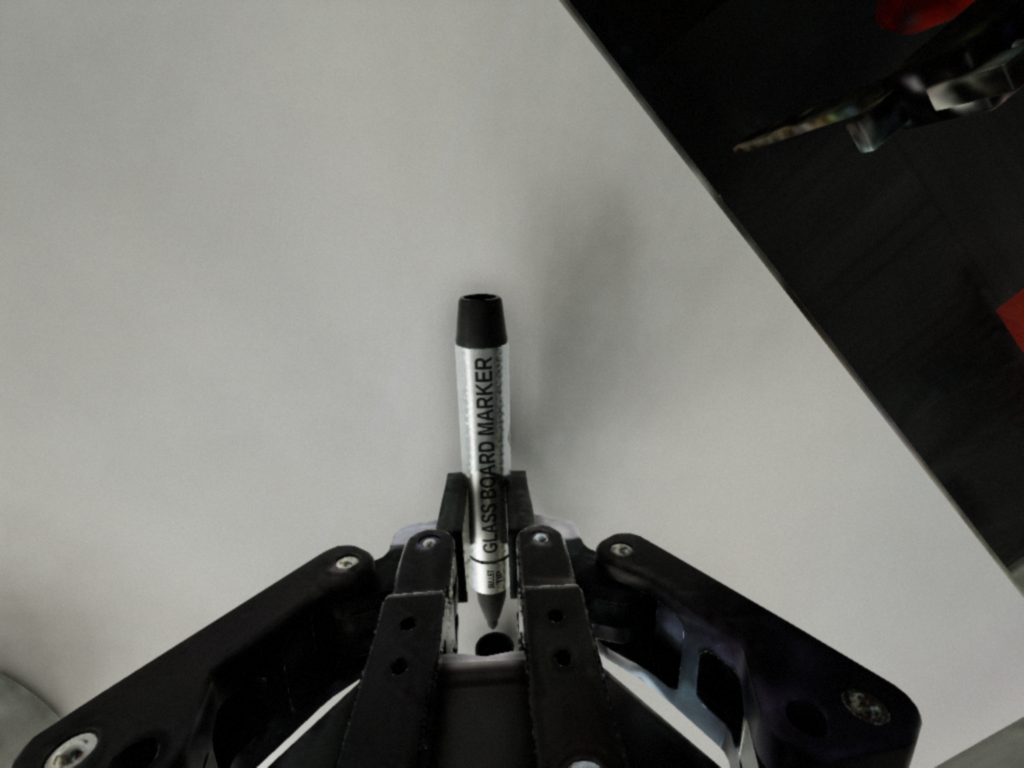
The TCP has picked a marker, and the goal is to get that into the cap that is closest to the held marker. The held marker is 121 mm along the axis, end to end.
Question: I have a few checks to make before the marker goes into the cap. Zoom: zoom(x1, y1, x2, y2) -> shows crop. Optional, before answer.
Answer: zoom(400, 560, 580, 740)
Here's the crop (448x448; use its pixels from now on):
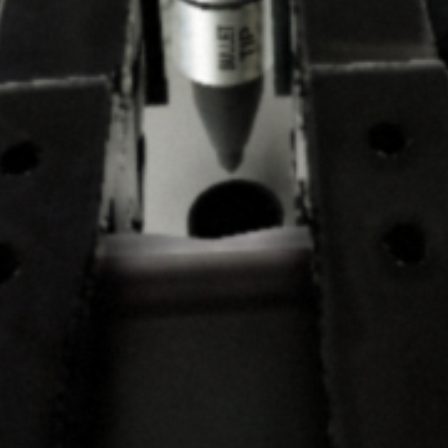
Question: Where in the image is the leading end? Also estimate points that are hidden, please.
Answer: (230, 171)
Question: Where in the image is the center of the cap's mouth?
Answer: (235, 218)
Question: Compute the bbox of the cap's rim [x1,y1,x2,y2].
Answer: [193, 184, 278, 255]
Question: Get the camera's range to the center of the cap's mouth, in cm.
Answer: 20.9 cm
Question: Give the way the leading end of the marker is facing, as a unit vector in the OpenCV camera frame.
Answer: [0.01, 0.94, 0.35]
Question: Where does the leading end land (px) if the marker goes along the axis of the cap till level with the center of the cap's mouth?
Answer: (235, 264)
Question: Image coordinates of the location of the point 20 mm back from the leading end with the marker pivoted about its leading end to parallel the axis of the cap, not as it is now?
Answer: (225, 59)
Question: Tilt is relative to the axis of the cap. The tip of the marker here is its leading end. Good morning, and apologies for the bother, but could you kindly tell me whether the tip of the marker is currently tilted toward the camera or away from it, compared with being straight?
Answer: Away
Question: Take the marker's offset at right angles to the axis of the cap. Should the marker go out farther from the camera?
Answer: Yes
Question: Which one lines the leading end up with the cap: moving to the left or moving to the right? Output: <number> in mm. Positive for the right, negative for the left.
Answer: +0.5
